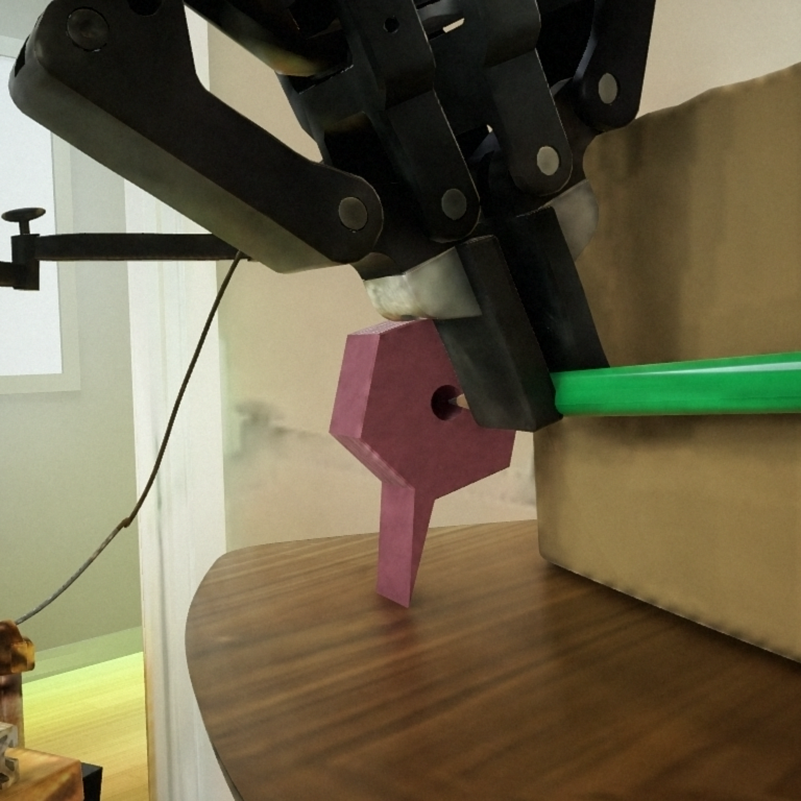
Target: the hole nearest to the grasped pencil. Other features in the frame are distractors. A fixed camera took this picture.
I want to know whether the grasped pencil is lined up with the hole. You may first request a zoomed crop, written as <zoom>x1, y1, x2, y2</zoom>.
<zoom>400, 350, 510, 460</zoom>
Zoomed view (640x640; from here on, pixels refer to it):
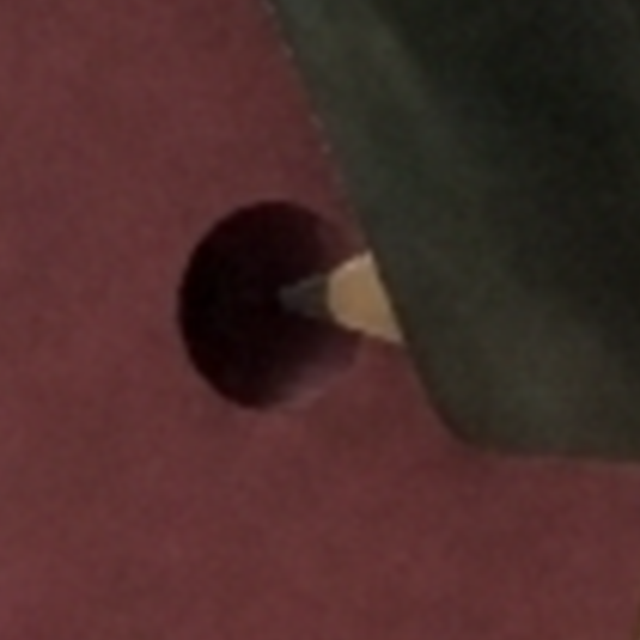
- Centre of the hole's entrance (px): [273, 306]
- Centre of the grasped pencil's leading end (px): [283, 299]
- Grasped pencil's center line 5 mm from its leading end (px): [344, 296]
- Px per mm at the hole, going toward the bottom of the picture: 25.6
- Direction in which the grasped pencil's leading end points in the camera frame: [-0.43, 0.03, 0.90]
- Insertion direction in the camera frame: [-0.45, -0.05, 0.89]
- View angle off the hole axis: 29.5 degrees
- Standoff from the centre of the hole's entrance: 1.4 mm
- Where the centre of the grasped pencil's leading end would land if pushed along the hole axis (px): [266, 297]

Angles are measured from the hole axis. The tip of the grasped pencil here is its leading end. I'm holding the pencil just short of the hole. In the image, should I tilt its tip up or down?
Up

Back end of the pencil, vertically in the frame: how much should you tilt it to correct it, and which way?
4.0°, down
